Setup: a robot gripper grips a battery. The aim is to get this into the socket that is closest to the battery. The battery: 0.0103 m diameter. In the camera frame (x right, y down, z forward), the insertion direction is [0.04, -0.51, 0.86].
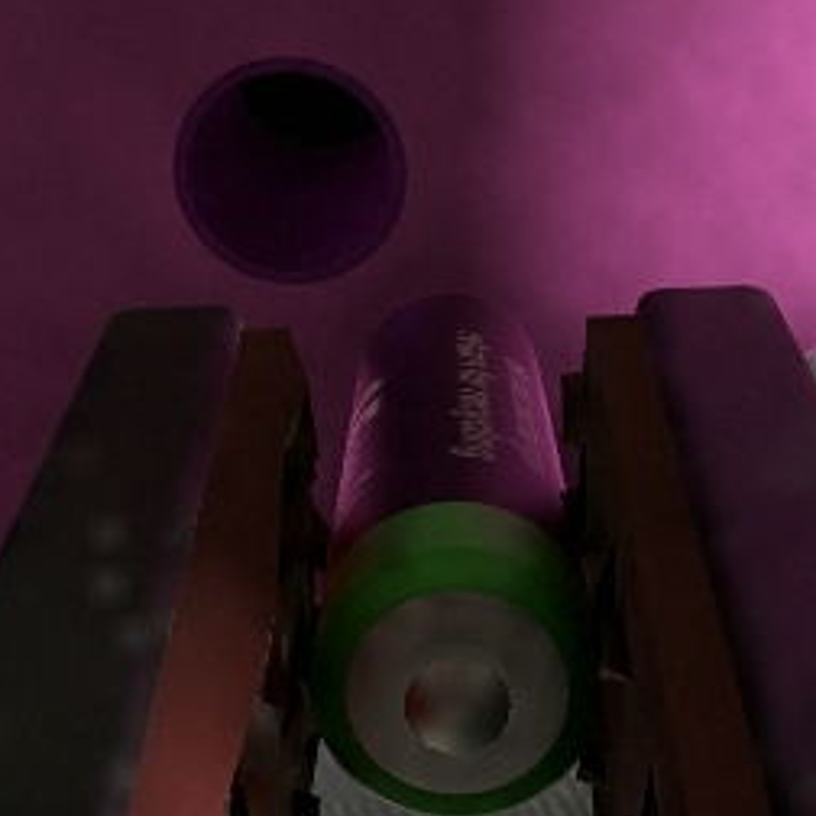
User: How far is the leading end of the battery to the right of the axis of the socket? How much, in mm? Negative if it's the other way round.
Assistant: 11.0
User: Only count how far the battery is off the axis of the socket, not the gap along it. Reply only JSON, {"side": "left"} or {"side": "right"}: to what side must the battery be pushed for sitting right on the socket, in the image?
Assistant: {"side": "left"}
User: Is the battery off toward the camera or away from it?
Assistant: away
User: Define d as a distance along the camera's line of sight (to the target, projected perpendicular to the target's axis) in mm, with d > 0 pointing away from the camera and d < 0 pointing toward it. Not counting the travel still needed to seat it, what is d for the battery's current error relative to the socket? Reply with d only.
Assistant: 5.6
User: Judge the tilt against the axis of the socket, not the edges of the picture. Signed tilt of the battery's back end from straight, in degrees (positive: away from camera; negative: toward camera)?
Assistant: -10°
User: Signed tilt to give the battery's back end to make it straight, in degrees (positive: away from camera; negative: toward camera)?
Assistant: +10°
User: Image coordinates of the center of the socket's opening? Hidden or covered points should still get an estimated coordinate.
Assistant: (289, 174)
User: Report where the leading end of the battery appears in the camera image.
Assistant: (448, 377)
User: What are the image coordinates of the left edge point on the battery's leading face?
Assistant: (360, 366)
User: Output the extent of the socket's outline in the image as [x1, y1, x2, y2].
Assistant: [187, 72, 392, 271]
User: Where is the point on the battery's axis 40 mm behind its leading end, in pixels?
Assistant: (455, 657)
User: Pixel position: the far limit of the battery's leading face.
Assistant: (436, 462)
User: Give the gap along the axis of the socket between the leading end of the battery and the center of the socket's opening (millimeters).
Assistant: 15.1 mm
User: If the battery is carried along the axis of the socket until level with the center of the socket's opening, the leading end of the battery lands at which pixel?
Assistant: (450, 279)
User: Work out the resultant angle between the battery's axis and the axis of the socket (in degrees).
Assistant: 10°
